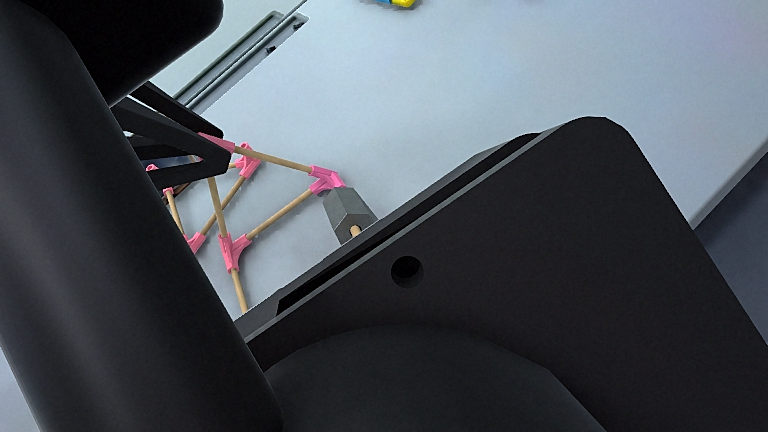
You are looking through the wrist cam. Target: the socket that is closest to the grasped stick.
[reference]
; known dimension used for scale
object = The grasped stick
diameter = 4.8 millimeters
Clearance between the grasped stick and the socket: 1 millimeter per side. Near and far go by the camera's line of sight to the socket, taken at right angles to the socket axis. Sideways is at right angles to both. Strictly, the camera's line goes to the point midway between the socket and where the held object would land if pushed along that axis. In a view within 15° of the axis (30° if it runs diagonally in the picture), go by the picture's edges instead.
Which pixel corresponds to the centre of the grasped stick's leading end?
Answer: (354, 229)
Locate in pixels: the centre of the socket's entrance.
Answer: (355, 231)
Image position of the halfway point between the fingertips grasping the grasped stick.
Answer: (391, 308)
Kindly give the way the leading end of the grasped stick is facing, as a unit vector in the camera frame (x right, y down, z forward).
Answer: [-0.31, -0.49, 0.82]
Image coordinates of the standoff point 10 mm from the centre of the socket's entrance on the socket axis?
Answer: (360, 240)
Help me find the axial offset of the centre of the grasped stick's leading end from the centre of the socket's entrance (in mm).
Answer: 2.5
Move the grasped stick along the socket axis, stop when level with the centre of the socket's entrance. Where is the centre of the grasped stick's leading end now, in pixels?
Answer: (353, 226)
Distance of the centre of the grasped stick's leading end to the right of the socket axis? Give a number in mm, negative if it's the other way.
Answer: 0.0
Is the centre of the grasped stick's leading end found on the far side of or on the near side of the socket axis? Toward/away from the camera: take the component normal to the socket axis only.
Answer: near side
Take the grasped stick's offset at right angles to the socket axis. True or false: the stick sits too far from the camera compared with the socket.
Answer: False
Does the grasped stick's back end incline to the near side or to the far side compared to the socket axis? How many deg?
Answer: Hard to tell from this view: somewhere between 9° to the near side and 40° to the far side. I'd look again from closer, or from another side.
